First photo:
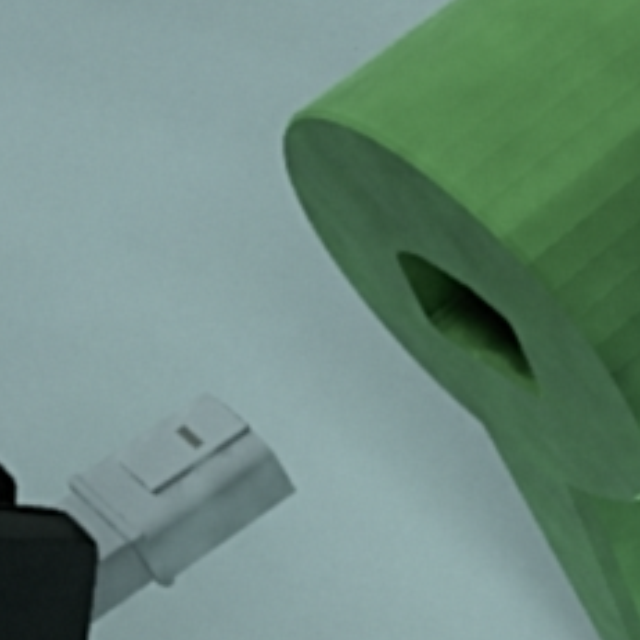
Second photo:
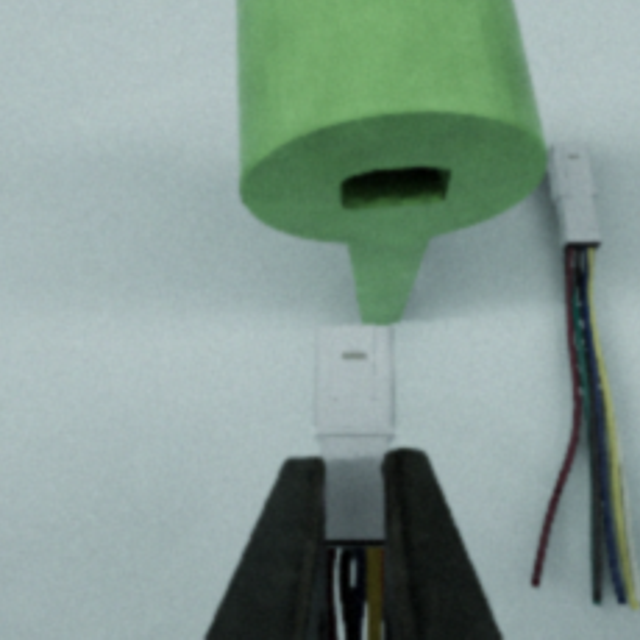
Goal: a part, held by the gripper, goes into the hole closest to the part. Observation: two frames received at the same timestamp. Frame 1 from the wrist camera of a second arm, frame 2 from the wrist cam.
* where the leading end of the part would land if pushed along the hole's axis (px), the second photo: [343, 200]
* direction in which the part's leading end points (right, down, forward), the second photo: [0.04, -0.88, 0.48]
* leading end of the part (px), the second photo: [354, 331]
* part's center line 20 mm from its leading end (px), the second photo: [348, 486]
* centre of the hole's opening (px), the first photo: [466, 319]

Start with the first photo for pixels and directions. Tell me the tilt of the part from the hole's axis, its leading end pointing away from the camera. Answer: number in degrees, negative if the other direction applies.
-5

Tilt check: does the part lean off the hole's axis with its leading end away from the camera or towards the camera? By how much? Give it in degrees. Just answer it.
towards, 5°
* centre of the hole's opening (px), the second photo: [394, 188]
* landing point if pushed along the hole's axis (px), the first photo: [420, 302]

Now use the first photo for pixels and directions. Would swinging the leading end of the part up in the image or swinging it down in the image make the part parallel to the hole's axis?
up

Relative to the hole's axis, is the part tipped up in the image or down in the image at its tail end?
up
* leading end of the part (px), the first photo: [252, 437]
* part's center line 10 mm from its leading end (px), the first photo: [154, 501]
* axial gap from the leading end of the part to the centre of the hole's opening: 20.1 mm

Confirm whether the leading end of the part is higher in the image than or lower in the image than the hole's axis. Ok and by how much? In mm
higher, 3.8 mm
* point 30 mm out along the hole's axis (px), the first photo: [207, 531]

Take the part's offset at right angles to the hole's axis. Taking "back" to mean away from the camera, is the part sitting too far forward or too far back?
too far back

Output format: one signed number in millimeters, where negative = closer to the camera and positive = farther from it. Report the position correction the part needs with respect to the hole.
-7.3
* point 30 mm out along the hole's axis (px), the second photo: [419, 394]

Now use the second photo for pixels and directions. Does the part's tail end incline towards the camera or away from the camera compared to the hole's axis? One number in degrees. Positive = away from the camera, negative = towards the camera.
-1

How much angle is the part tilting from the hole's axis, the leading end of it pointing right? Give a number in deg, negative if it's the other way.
7
